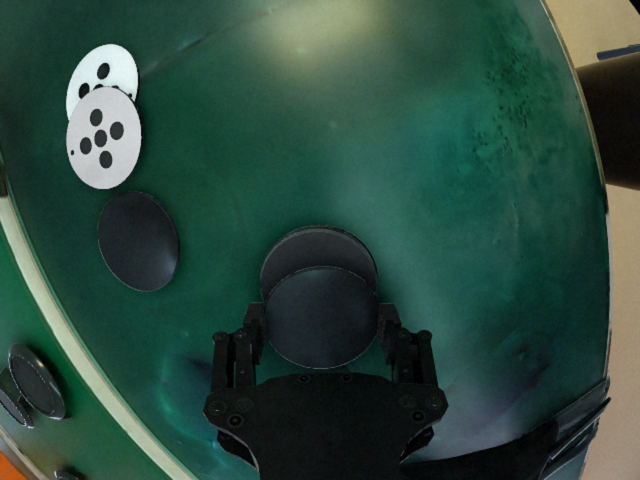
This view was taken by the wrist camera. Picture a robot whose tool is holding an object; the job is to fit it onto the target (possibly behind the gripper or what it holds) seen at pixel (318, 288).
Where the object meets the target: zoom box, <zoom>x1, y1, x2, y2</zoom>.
<zoom>270, 170, 520, 420</zoom>
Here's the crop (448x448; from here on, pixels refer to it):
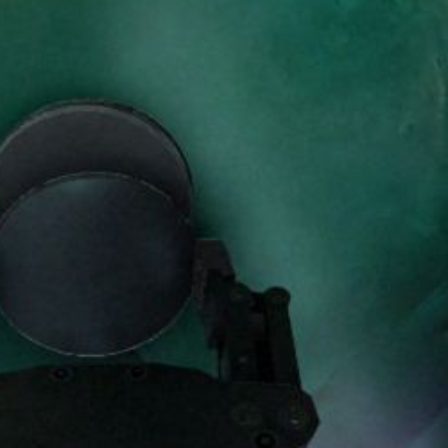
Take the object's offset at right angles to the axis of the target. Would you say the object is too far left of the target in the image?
No
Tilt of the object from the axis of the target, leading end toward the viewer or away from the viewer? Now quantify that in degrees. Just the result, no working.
0.9° toward
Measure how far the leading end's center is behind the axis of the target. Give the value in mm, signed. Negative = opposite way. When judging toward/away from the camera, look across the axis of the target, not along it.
16.6
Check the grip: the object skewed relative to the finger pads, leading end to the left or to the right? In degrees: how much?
Can't tell exactly from this view: probably between 26.0° left and 13.0° right. A closer look or another angle would help.
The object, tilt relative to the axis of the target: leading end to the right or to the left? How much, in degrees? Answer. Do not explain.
5.1° left
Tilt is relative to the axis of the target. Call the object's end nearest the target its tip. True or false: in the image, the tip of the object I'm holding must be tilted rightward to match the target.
True
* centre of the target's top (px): (86, 212)
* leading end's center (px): (93, 269)
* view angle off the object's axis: 31.1°
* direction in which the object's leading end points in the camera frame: [-0.04, -0.29, 0.96]
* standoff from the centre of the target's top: 4.5 mm
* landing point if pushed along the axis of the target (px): (93, 262)
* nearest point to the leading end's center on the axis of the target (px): (85, 218)
